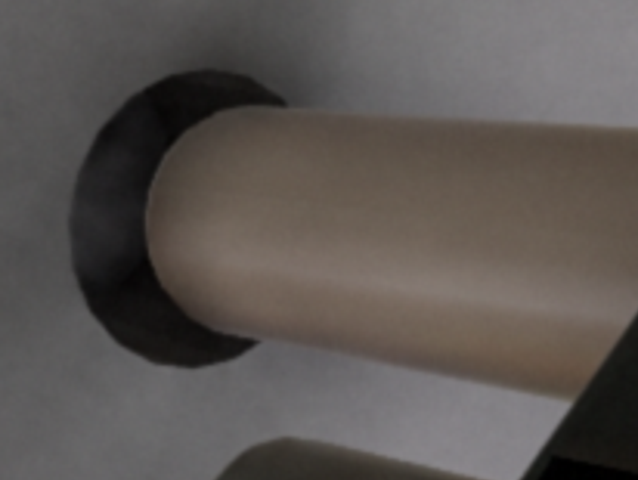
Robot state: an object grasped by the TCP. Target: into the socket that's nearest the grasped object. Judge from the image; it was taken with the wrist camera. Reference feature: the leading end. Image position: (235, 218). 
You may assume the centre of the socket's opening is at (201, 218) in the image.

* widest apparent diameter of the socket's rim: 300 px
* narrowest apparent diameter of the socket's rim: 252 px
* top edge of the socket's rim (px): (237, 72)
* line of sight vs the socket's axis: 30.9 deg
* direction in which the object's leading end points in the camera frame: [-0.53, 0.10, 0.84]
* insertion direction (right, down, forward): [-0.53, 0.04, 0.85]
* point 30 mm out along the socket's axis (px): (539, 303)
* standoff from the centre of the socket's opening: 0 mm
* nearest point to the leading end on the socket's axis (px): (204, 218)
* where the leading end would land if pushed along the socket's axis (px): (232, 217)
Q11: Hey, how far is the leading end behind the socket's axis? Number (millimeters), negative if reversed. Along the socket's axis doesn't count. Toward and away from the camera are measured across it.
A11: 2
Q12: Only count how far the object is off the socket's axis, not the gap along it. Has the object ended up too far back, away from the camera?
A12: Yes
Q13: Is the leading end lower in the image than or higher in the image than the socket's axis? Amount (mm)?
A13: 0 mm
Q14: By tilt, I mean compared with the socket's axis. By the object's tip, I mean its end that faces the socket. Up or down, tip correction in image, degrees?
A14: Up 3.3°
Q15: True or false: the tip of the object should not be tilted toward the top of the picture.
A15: False
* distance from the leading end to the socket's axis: 2 mm
